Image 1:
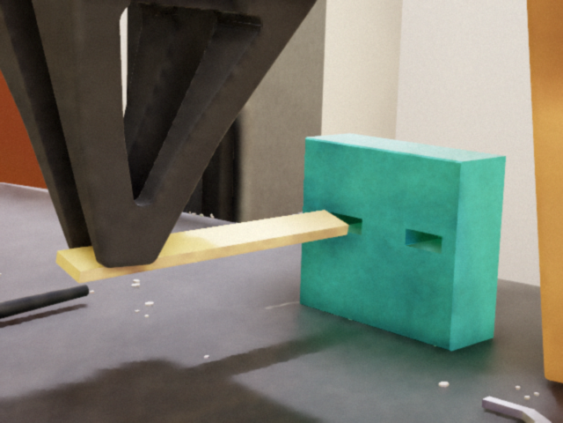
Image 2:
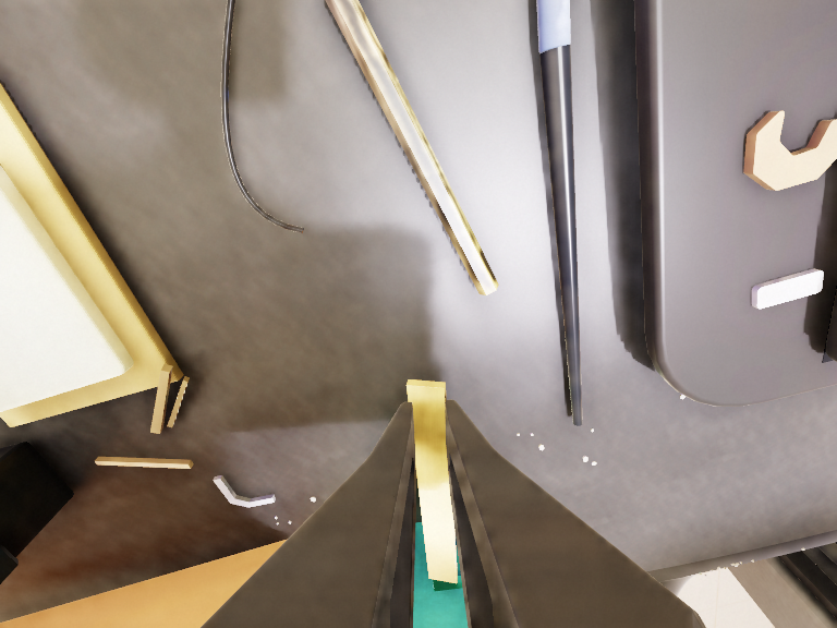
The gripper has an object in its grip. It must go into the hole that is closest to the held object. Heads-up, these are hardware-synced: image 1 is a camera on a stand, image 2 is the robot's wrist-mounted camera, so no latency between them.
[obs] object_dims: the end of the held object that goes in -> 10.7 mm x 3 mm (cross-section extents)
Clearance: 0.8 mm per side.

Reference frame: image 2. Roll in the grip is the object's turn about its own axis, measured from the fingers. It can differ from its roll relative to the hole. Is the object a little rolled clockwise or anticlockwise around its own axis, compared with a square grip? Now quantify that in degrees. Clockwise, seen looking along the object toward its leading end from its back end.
Clockwise, 11°
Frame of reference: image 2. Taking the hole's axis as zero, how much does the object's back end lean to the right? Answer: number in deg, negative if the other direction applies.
1
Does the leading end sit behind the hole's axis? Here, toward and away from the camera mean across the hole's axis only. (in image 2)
No
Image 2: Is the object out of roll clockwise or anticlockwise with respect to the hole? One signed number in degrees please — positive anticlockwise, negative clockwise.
-14
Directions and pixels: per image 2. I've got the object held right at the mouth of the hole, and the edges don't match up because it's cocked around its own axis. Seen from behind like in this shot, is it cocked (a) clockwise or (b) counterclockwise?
a
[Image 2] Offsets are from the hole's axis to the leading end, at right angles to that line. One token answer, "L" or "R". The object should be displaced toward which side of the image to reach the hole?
R
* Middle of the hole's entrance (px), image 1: (345, 223)
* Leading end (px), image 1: (336, 222)
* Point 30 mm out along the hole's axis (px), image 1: (269, 236)
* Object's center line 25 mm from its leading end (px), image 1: (270, 232)
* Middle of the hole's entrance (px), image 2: (449, 583)
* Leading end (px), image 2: (443, 577)
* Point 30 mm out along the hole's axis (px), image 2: (444, 530)
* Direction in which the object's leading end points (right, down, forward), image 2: [0.08, 0.91, 0.40]
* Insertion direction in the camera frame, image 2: [0.09, 0.91, 0.40]
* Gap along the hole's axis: 6.1 mm
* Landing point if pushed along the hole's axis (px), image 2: (444, 587)
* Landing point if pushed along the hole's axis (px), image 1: (351, 219)
